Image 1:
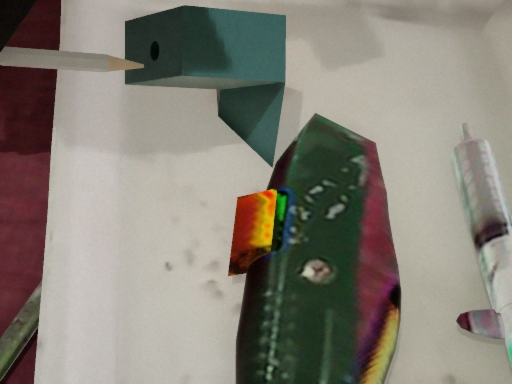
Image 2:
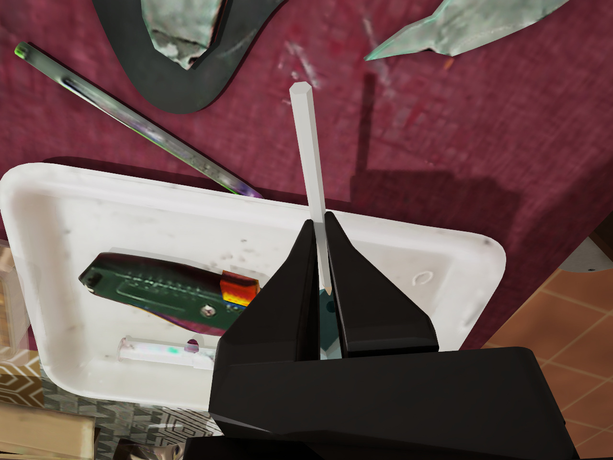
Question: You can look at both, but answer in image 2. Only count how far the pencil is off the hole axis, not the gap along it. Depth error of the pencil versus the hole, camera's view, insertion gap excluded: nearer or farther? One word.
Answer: farther
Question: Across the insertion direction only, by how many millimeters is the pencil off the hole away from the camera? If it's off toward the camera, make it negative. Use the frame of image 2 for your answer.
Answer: +6.2 mm
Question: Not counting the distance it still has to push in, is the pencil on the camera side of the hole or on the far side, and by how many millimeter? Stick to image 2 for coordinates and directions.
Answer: On the far side, 6.2 mm.
